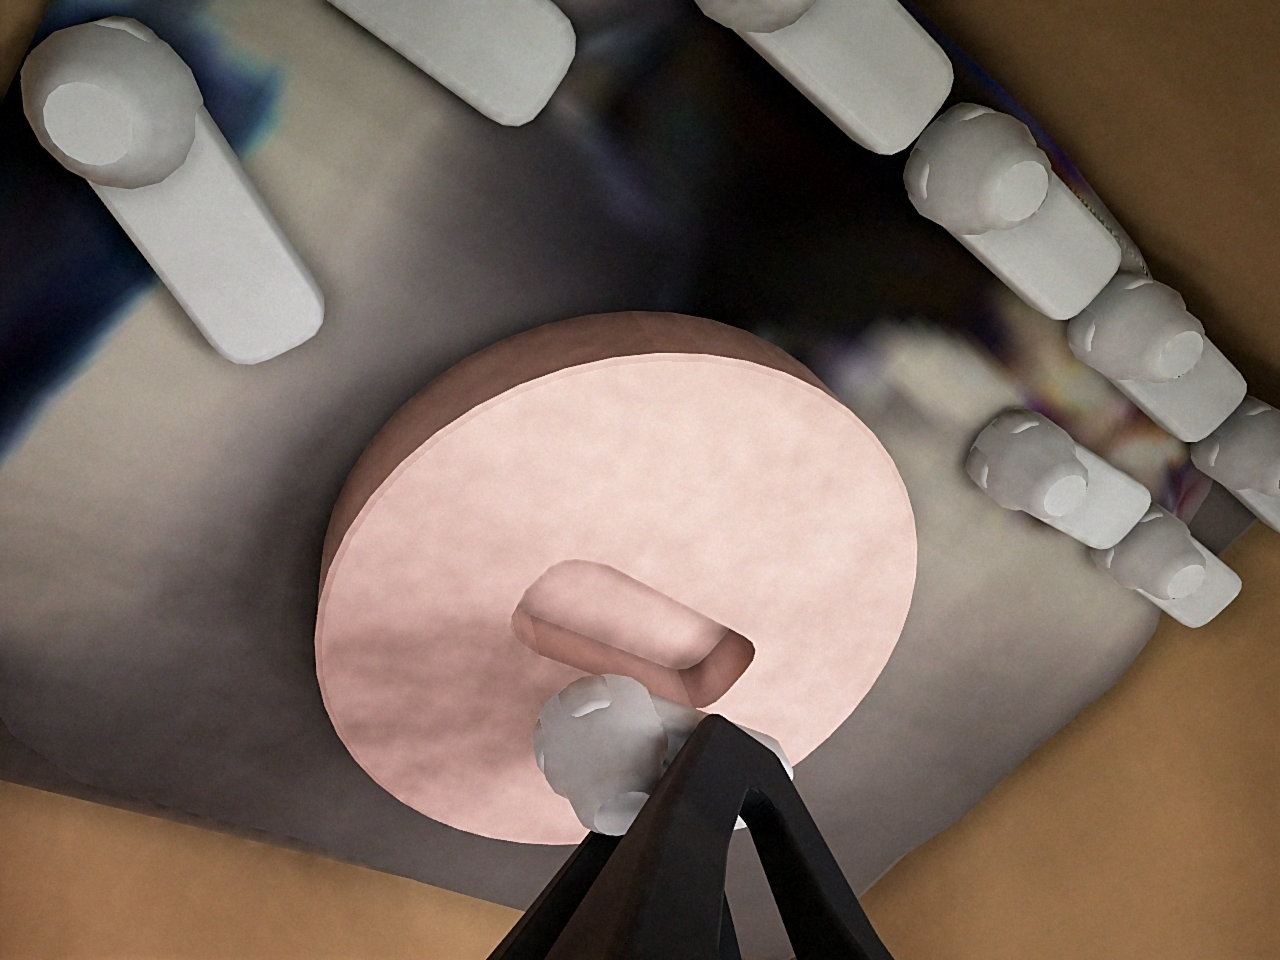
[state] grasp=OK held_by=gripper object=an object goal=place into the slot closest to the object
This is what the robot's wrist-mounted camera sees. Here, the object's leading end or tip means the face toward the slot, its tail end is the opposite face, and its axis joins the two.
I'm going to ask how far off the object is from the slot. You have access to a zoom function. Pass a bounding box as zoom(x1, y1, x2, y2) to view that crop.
zoom(380, 400, 830, 850)
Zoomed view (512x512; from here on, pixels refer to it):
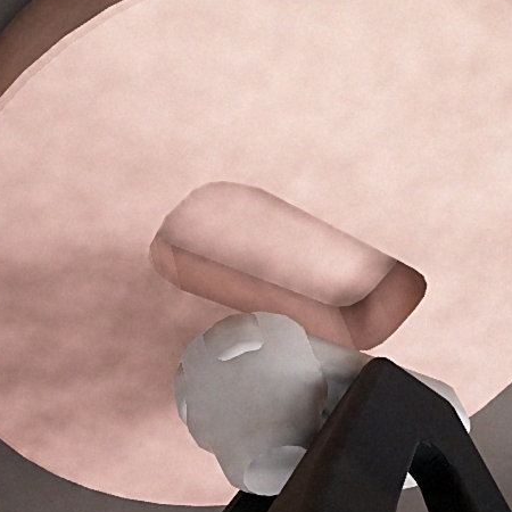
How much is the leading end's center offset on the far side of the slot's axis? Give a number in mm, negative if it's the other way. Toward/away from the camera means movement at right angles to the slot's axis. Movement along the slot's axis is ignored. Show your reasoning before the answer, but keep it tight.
Leading end at (318, 383), slot at (293, 272)
Gap along the axis ≈ 20.0 mm
Pushed straight in, it lands at (286, 291)
Its miss has a component of 15.6 px to the far side
Scale that way ≈ 4.62 px/mm
Offset = 15.6 / 4.62 = 3.4 mm
So: +3.4
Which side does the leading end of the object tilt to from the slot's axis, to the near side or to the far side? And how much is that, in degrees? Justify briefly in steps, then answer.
If it were straight, the object would be seen about 49° from end-on
It's seen about 51° from end-on
Its tail end leans 51 - 49 = 2° to the far side, so its leading end points to the near side
So: 2° to the near side
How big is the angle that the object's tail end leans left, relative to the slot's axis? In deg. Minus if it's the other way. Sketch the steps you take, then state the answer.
Leading end at (318, 383)
10 mm back along its center line: (339, 438)
If it were straight, that would be at (337, 437)
The difference has a component of 1.8 px right
At about 7.36 px/mm, that's 1.8 / 7.36 = 0.2 mm
Its tail end leans asin(0.2 / 10) = 1° that way, so its leading end points left
So: -1
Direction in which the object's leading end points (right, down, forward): [-0.27, -0.51, 0.81]
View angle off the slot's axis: 43°
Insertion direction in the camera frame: [-0.24, -0.50, 0.83]
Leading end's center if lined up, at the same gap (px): (327, 362)
